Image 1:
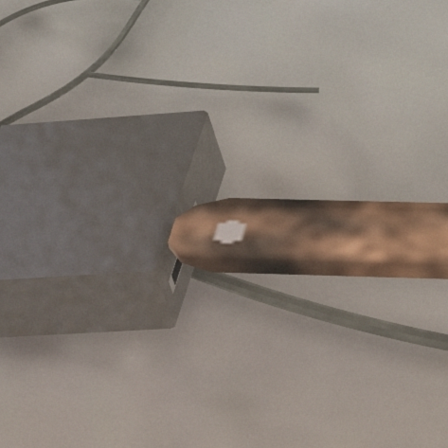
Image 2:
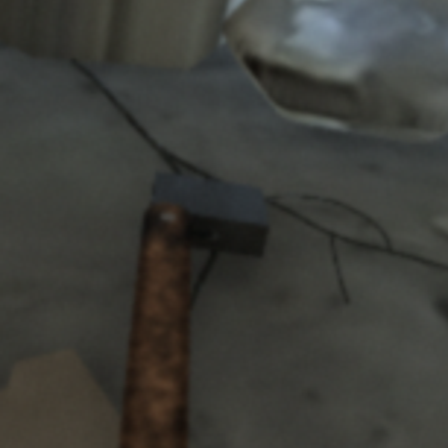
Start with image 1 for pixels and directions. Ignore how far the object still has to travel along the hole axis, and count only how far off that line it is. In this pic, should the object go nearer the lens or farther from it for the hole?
Farther
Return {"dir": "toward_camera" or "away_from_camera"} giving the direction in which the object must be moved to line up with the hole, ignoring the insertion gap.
{"dir": "away_from_camera"}
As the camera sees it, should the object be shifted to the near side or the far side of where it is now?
the far side
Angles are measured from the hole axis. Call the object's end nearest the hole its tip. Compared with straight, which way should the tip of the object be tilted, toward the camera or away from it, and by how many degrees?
Away from the camera, 4°
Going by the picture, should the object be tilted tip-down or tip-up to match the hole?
tip-down
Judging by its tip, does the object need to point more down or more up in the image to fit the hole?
down
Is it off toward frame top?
Yes
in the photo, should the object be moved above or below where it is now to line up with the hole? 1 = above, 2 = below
2
